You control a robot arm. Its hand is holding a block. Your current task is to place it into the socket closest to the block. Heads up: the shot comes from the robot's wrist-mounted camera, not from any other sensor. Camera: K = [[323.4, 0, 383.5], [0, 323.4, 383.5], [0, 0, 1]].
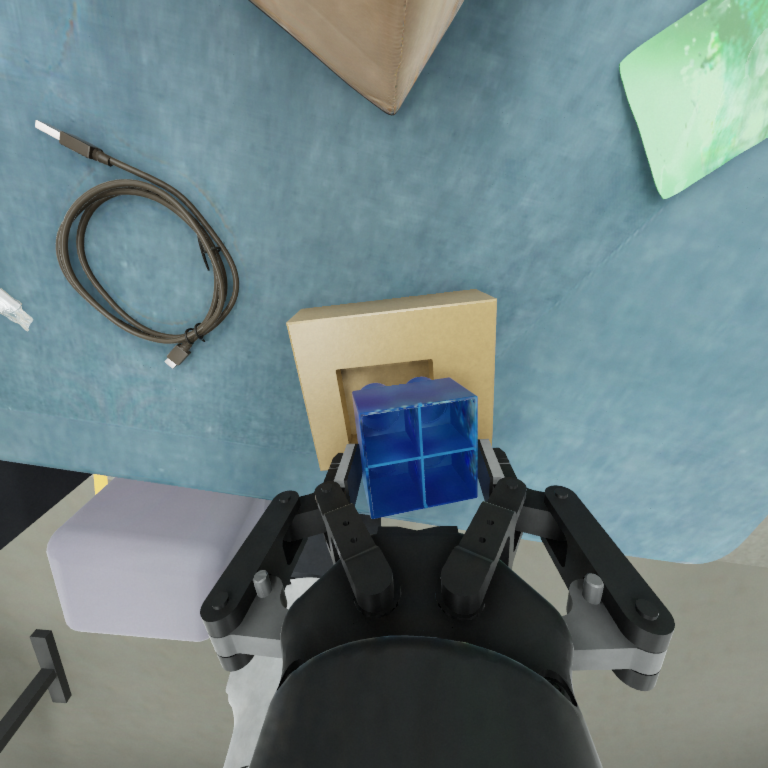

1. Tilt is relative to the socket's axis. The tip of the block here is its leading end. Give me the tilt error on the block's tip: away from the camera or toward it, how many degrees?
Away from the camera, 6°
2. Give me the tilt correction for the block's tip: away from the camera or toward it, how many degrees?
Toward the camera, 6°
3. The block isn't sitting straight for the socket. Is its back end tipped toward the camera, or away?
Toward
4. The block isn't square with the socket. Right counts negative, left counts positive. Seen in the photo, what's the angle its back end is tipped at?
-10°
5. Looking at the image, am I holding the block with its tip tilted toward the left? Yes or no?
Yes
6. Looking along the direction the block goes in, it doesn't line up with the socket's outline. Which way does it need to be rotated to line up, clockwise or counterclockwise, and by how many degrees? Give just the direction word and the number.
counterclockwise 2
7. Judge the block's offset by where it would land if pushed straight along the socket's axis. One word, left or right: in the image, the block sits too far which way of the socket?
right
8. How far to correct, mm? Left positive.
5.9 mm
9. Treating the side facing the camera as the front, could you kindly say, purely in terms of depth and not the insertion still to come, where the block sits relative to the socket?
Behind it
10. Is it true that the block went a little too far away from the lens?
Yes
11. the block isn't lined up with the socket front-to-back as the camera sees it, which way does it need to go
forward, toward the camera
